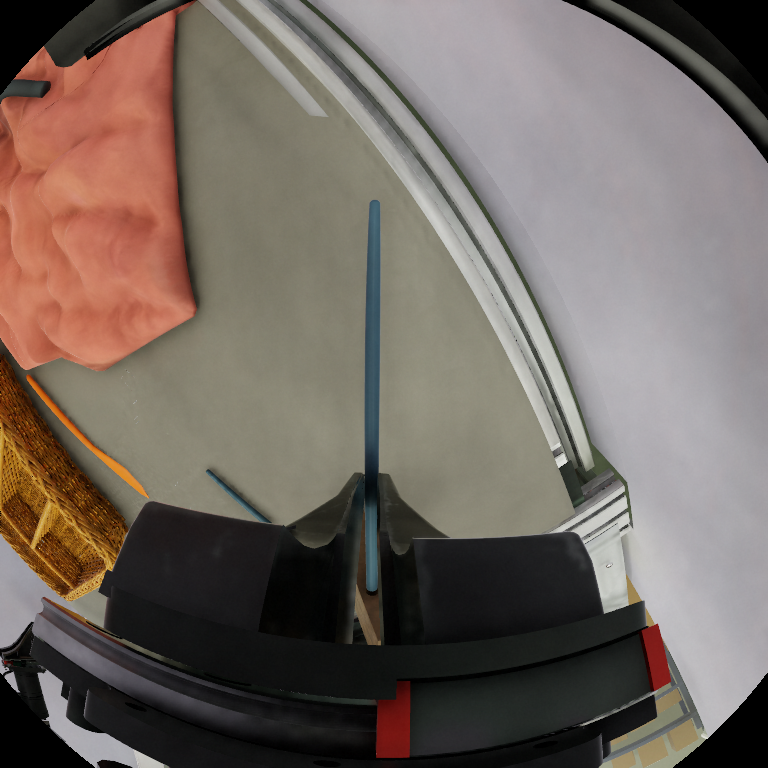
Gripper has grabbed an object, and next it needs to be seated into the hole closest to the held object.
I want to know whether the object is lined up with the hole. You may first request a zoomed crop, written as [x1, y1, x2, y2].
[350, 510, 450, 610]
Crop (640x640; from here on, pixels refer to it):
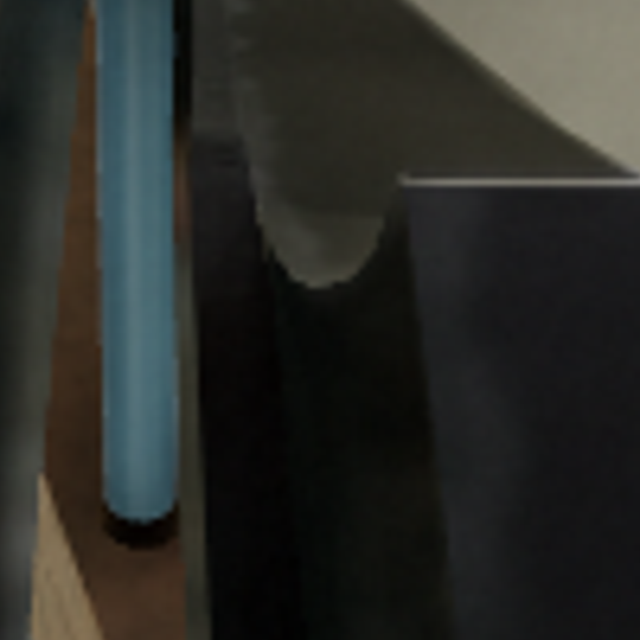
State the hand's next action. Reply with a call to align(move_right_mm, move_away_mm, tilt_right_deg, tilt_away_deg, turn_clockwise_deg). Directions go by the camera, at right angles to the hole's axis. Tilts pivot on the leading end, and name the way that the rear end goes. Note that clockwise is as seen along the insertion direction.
align(0.2, 0.0, 1, -1, 0)
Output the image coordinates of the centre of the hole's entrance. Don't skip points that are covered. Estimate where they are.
[142, 513]
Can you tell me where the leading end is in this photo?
[140, 498]
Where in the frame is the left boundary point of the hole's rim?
[97, 512]
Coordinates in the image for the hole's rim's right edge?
[187, 514]
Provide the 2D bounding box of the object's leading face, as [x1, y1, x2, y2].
[105, 471, 176, 526]
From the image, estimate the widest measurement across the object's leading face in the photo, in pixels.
71
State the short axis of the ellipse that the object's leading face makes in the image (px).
55
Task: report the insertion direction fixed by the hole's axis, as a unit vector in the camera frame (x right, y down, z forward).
[-0.03, 0.93, 0.38]
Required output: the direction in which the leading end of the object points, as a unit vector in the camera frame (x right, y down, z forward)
[-0.02, 0.94, 0.35]
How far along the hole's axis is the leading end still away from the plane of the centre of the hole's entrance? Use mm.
2.8 mm
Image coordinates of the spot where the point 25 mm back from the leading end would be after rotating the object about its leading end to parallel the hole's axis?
[142, 347]
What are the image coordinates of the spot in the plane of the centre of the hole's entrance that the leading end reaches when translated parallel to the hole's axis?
[140, 513]
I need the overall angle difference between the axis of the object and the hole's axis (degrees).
2
